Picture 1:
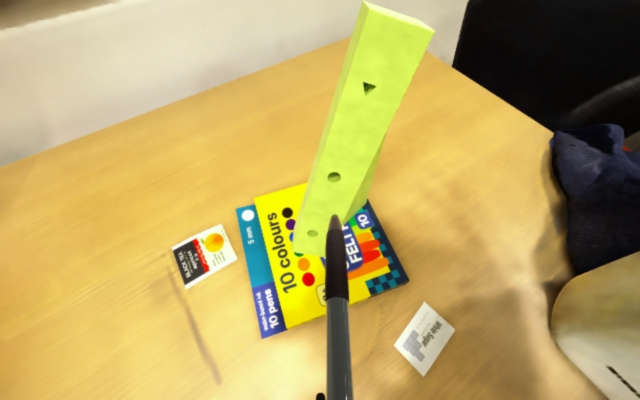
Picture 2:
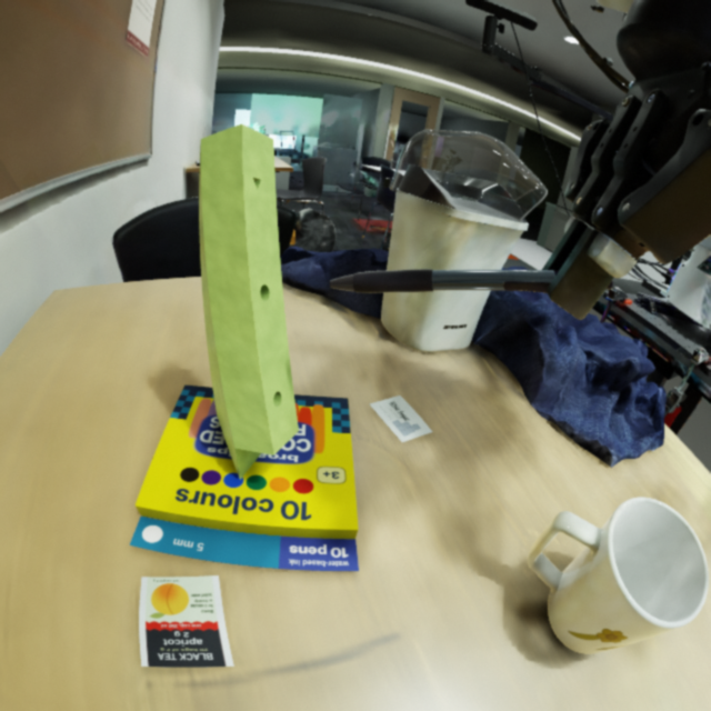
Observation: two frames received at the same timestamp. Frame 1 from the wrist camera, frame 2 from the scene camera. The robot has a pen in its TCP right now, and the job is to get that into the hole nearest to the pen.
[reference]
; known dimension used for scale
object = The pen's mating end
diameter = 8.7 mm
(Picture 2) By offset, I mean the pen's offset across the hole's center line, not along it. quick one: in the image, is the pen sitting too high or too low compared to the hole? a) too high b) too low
a
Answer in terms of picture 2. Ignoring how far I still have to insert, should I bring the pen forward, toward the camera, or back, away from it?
I should bring it back.
